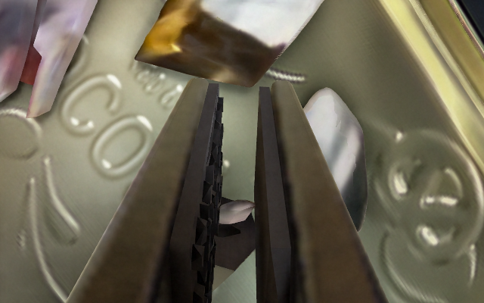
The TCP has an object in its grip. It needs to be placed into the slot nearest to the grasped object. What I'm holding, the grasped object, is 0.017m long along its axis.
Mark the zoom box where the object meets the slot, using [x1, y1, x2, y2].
[190, 170, 290, 270]
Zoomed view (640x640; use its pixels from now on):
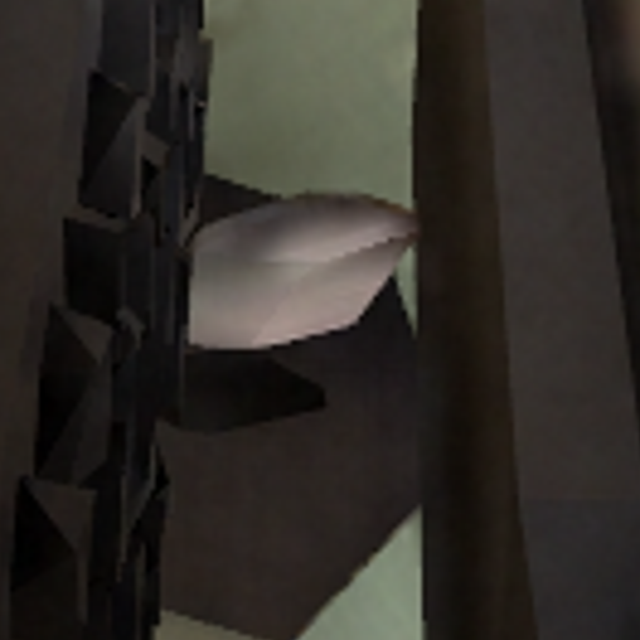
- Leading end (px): (249, 325)
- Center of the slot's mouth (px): (212, 391)
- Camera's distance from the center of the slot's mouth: 10.0 cm
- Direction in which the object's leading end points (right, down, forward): [-0.16, 0.34, 0.93]
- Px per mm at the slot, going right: 27.9
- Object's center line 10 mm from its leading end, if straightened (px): (321, 225)
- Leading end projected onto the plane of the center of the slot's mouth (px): (244, 331)

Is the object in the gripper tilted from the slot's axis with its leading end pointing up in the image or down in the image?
Up

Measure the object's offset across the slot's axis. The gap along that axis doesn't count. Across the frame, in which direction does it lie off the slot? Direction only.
right

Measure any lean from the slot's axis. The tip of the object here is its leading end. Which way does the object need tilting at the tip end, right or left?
Left

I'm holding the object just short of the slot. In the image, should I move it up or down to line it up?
down

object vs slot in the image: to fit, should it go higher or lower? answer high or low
low
